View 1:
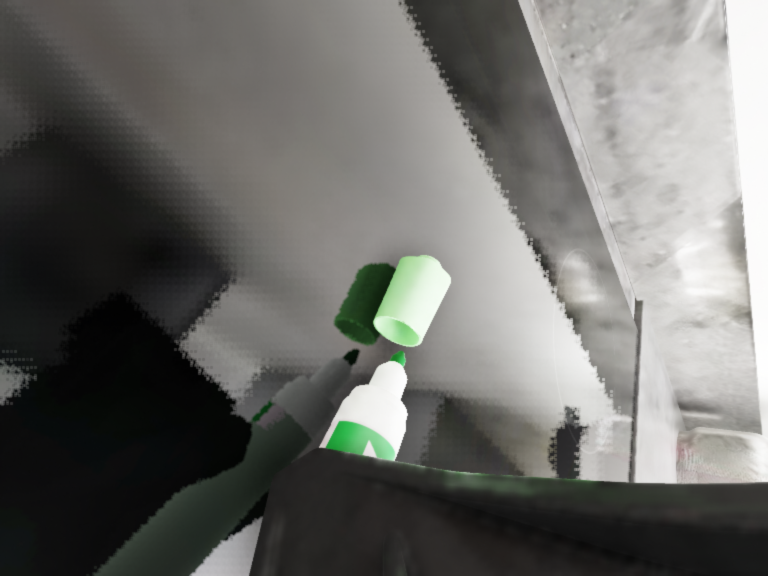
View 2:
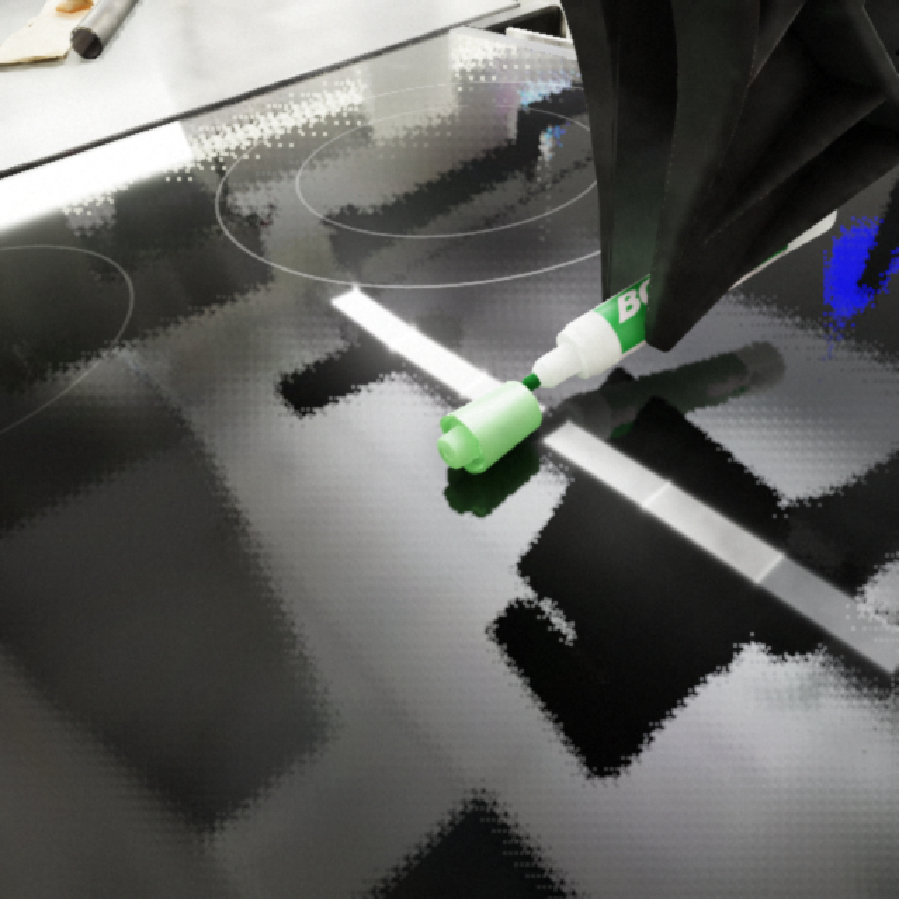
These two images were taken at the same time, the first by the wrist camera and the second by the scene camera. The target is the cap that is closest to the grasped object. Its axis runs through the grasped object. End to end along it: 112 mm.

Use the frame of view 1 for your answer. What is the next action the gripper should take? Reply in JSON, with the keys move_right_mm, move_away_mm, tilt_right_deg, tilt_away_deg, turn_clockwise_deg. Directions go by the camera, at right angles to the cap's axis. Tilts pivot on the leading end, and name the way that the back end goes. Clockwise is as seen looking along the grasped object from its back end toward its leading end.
{"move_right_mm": -3.8, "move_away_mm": -3.3, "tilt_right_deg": 0, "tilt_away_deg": 16, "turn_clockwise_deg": 0}
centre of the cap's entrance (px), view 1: (396, 331)
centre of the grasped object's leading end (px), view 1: (401, 352)
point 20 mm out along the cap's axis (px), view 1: (368, 392)
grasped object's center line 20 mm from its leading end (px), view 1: (377, 407)
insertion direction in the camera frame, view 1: [0.40, -0.76, 0.52]
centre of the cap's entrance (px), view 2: (522, 404)
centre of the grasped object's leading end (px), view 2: (519, 389)
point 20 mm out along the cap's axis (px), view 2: (570, 372)
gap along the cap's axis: 3.9 mm
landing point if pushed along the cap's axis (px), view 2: (510, 396)
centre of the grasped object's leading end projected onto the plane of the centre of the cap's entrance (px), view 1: (406, 341)

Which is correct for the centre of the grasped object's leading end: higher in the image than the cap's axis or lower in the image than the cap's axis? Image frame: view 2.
higher

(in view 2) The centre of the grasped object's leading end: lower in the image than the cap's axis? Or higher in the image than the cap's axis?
higher
